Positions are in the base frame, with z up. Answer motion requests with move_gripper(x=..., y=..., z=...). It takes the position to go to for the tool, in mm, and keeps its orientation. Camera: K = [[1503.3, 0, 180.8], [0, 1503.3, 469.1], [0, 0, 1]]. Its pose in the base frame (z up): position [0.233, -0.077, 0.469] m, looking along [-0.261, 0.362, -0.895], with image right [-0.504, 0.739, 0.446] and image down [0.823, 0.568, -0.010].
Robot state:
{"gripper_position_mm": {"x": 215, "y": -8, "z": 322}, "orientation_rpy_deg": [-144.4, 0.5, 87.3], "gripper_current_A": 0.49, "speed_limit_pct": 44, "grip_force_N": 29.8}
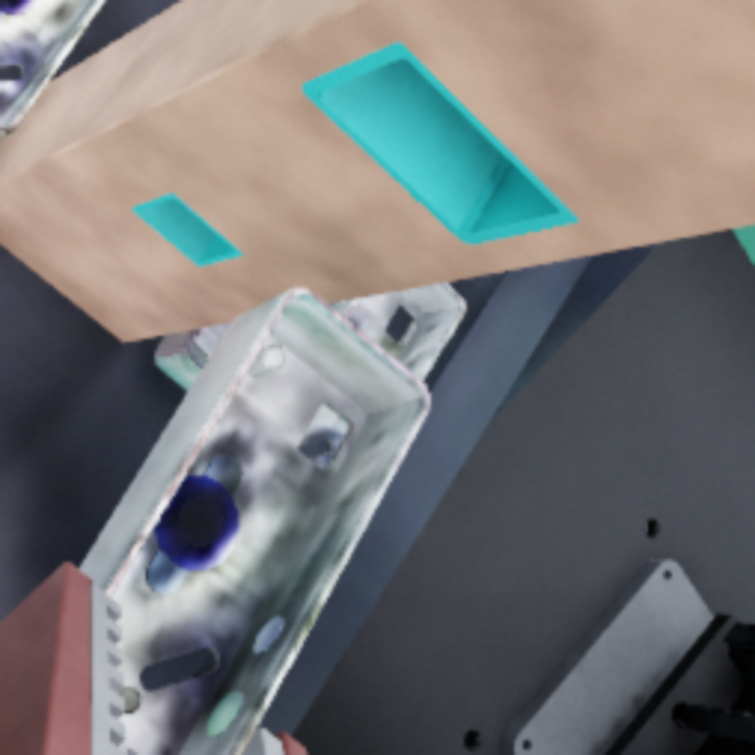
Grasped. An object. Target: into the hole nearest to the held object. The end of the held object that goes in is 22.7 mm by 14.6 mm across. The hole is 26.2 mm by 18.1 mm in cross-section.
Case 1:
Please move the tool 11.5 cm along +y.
move_gripper(x=215, y=107, z=322)

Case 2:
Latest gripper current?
0.49 A

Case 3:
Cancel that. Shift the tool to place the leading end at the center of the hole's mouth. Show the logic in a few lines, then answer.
Now at {"x": 215, "y": -8, "z": 322}
Move by {"x": -20, "y": -8, "z": 12}
x: 215 - 20 = 195
y: -8 - 8 = -16
z: 322 + 12 = 334
=> move_gripper(x=195, y=-16, z=334)
